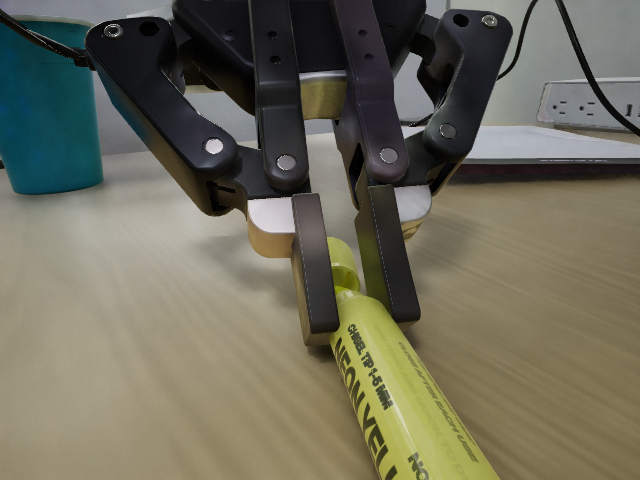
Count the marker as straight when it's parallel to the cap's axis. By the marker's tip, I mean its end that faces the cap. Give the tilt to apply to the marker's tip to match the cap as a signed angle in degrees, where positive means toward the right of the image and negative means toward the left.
+3°
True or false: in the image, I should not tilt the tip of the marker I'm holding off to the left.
True
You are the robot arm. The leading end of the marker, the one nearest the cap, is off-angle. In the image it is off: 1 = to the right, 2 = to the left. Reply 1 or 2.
2
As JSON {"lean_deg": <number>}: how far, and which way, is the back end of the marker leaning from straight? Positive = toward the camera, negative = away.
{"lean_deg": -2}
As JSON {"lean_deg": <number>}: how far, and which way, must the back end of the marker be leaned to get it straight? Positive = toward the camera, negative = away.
{"lean_deg": 2}
